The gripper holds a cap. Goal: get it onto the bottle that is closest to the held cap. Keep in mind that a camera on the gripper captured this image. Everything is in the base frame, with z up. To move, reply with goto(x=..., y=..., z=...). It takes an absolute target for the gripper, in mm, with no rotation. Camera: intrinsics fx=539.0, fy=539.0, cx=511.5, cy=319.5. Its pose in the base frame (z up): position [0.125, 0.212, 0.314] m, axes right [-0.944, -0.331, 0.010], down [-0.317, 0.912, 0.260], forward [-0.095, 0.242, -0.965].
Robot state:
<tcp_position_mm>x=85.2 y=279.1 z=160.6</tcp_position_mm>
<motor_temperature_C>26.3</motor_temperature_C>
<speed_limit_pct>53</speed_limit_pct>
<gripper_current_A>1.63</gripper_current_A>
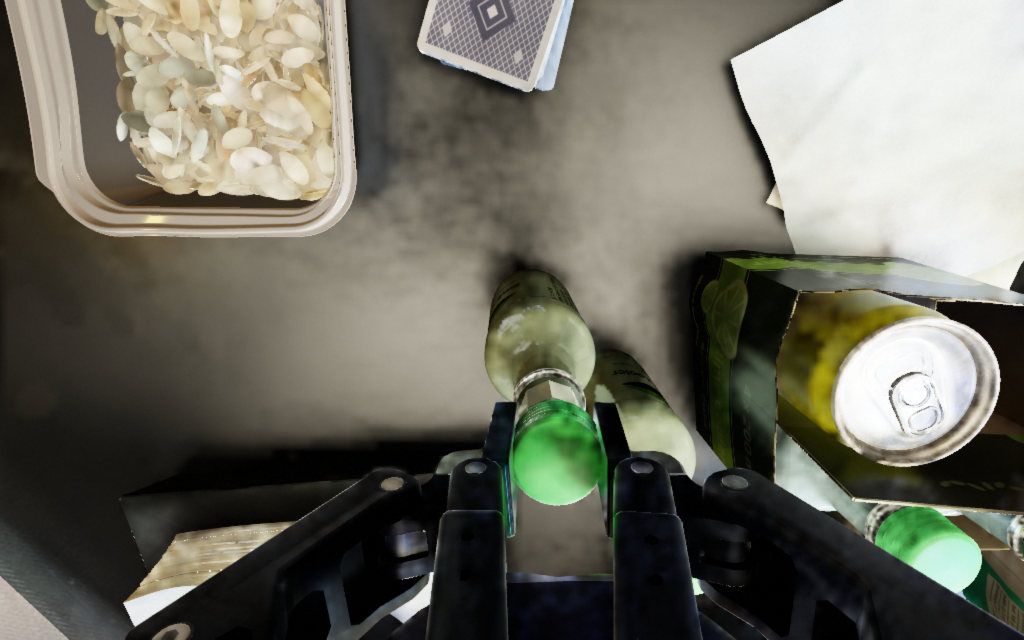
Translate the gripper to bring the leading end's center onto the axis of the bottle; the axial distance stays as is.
goto(x=85.6, y=278.6, z=160.6)

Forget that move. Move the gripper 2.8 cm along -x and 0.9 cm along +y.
goto(x=57.2, y=288.1, z=160.6)

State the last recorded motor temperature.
26.3 C
